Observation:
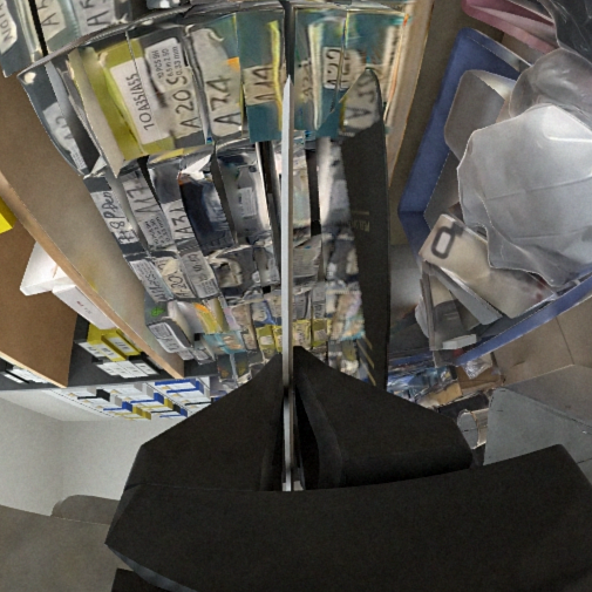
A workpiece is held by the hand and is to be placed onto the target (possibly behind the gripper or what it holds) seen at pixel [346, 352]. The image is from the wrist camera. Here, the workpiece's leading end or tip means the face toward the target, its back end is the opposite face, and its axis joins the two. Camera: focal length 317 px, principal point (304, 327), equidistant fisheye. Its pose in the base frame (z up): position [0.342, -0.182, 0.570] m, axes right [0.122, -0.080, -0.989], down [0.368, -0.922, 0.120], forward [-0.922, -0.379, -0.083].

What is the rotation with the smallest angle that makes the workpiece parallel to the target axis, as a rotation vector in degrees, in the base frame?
[5, 3, 0]
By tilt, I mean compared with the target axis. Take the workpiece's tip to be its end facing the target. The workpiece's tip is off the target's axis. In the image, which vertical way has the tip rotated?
Down
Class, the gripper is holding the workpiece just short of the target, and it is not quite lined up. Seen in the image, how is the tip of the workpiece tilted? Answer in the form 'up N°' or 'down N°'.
down 6°
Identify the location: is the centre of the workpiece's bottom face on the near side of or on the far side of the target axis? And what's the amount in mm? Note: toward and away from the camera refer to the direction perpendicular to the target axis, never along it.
Unclear from this view: somewhere between 0.0 mm and 10.0 mm to the far side. A closer look or another angle would help.
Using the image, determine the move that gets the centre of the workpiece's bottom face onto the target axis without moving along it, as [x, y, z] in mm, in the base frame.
[3.5, 8.4, 0.0]
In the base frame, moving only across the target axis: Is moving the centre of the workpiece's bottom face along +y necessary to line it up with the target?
Yes
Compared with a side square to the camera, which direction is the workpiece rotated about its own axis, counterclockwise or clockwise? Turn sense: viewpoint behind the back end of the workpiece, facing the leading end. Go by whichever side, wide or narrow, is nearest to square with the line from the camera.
Clockwise
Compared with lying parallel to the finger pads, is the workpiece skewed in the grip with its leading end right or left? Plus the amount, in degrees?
Hard to tell from this view: probably between 65° right and 102° right. A closer look or another angle would help.
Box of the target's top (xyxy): [312, 55, 371, 561]
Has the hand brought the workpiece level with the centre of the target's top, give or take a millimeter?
No
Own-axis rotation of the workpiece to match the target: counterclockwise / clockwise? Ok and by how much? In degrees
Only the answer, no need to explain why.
0°
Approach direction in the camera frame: [0.99, -0.12, 0.08]
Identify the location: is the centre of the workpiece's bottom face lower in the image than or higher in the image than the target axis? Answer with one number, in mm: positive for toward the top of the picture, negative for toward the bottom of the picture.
-5.7
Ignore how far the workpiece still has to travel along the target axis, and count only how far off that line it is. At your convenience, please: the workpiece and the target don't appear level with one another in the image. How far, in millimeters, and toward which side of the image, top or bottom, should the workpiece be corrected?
Toward the top, 5.7 mm
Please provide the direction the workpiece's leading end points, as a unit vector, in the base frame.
[0.05, -0.09, -0.99]
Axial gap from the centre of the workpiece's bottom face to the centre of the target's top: 22.7 mm
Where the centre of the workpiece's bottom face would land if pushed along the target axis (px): (344, 367)
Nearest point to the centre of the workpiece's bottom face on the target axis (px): (288, 360)
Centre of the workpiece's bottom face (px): (290, 374)
